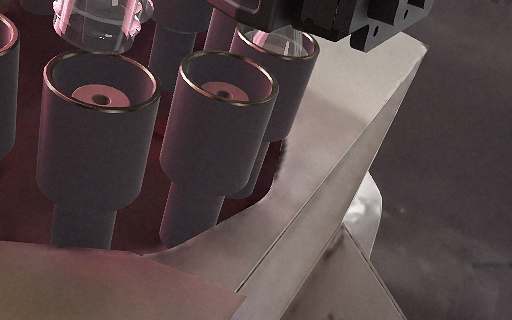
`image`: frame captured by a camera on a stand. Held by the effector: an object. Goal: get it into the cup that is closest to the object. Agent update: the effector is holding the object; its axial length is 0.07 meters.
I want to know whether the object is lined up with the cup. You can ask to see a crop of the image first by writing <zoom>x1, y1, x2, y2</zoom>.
<zoom>0, 0, 250, 250</zoom>
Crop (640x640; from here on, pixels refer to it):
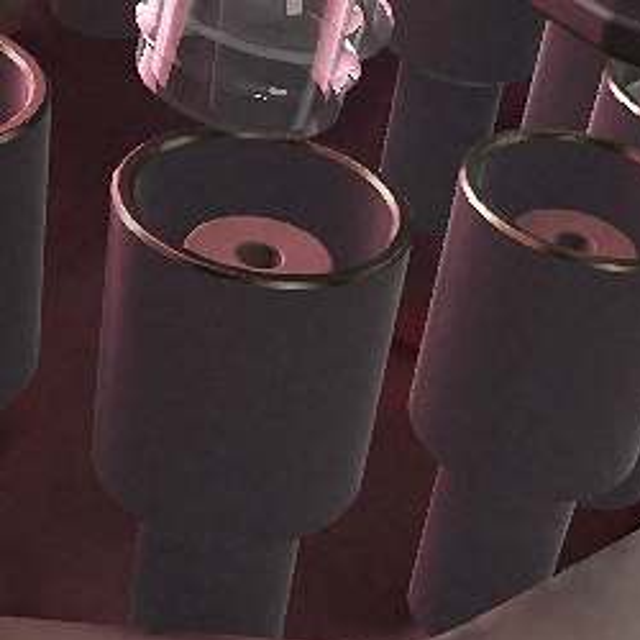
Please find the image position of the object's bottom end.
(240, 81)
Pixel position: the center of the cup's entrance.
(268, 198)
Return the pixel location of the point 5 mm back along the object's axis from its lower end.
(249, 47)
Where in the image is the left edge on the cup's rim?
(133, 176)
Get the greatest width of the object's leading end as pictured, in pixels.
212 px
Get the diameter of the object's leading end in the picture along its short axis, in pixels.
99 px
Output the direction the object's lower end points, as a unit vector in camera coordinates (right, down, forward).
[-0.36, 0.74, 0.57]
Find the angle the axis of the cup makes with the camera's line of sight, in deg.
58.8°
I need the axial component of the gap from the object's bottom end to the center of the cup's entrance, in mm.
16.6 mm
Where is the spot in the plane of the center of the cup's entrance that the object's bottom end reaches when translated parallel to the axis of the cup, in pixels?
(226, 195)
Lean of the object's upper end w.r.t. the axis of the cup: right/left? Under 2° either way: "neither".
Right
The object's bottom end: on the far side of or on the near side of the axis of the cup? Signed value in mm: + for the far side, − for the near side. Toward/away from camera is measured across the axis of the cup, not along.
-0.9
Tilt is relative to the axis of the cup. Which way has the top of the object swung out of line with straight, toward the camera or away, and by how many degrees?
Toward the camera, 1.8°
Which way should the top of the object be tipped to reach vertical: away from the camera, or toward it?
away
